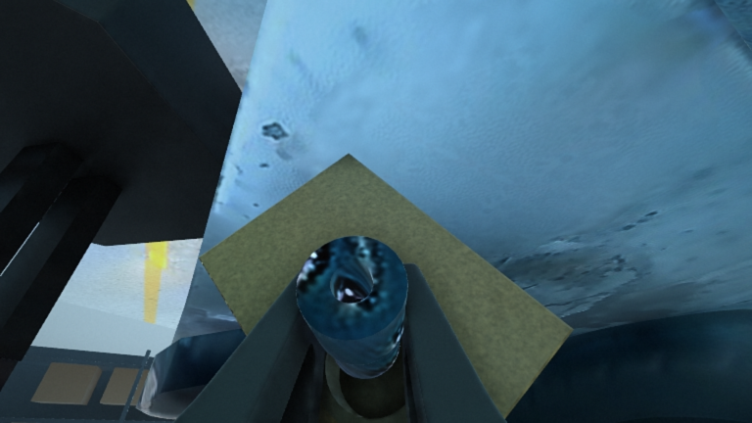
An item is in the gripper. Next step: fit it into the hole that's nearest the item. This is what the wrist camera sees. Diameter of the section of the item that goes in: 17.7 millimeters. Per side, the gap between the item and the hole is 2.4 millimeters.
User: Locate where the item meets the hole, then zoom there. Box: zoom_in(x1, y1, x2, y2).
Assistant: zoom_in(230, 193, 460, 423)
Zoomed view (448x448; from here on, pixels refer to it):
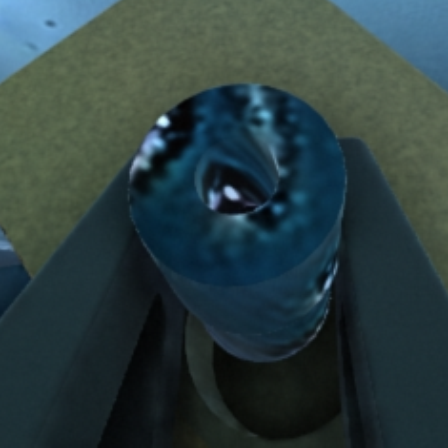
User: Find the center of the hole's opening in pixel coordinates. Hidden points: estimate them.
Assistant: [277, 328]
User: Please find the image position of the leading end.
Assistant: [264, 289]
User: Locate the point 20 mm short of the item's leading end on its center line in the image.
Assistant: [250, 229]
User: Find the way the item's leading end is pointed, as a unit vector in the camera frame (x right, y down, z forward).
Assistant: [0.05, 0.62, 0.79]
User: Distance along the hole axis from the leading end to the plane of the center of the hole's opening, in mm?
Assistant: Hard to tell when looking along the axis: roughly 0 to 10 mm. A side view would settle it.
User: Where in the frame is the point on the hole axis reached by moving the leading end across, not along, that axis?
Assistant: [275, 326]
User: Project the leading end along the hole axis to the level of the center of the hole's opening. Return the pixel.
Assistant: [265, 292]
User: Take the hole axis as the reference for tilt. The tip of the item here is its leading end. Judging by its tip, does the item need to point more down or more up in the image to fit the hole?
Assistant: up
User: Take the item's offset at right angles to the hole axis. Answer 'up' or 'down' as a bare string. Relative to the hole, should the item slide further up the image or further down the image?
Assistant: down
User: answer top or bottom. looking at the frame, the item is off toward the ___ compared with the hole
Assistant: top
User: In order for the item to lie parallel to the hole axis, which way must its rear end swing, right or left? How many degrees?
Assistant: 3° left
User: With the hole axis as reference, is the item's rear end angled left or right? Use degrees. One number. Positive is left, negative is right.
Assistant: -3
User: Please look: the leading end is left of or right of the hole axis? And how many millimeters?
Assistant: 1 mm left
